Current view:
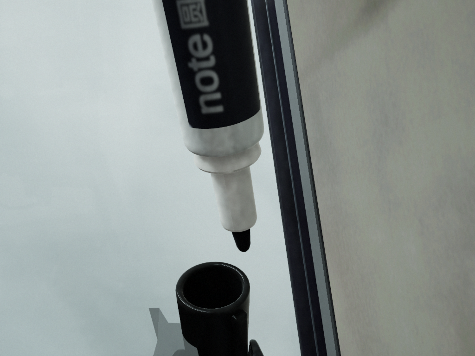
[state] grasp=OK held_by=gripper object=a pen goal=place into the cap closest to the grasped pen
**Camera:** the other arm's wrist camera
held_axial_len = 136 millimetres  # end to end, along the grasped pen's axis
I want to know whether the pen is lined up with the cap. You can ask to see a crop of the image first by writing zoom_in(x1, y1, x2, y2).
zoom_in(90, 106, 340, 356)
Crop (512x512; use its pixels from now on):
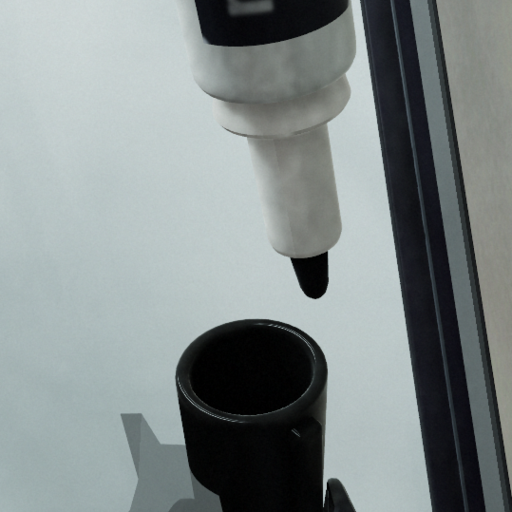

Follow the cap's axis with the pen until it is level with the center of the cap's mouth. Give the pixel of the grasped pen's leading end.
[316, 297]

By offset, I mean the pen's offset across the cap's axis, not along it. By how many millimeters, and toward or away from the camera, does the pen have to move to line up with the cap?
9.9 mm toward the camera.

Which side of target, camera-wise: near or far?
Far.

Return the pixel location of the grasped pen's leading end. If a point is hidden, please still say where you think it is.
[316, 296]

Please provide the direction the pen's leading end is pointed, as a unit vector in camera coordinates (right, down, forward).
[0.15, 0.85, 0.50]

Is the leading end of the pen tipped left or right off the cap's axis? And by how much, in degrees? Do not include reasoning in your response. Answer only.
Right, 8 degrees

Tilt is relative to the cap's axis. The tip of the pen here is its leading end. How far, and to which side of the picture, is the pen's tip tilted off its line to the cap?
8° to the right

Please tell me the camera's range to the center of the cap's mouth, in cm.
10.1 cm

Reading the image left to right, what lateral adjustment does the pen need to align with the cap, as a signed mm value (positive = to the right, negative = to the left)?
-6.5 mm

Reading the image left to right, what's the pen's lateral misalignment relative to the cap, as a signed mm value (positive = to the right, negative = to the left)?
+6.5 mm

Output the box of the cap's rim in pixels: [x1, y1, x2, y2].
[188, 325, 313, 412]

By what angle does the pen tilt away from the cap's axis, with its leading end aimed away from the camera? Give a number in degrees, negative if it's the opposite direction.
-1

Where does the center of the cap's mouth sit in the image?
[251, 366]

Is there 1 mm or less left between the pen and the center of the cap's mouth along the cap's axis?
Yes

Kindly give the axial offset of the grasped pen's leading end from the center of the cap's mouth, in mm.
0.1 mm
